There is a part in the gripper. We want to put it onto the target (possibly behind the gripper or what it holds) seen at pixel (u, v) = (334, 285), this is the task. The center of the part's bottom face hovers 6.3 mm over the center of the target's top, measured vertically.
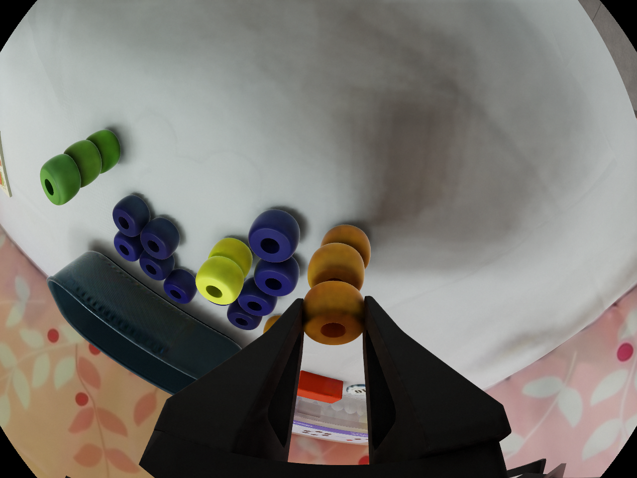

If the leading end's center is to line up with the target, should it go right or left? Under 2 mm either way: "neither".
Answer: neither
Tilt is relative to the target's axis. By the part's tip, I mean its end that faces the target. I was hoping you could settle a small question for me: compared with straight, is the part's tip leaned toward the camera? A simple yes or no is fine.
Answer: No
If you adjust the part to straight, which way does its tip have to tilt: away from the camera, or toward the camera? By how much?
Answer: Toward the camera, 4 degrees
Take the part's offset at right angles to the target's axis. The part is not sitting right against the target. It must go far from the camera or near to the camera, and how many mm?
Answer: Near to the camera, by 2 mm.
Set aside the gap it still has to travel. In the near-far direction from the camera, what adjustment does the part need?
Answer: Move it nearer the camera.
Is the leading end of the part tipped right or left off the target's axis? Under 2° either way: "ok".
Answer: Left
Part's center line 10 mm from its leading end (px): (333, 315)
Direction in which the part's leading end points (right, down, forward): [0.06, -0.55, 0.84]
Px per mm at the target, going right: 2.1
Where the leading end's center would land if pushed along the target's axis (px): (334, 289)
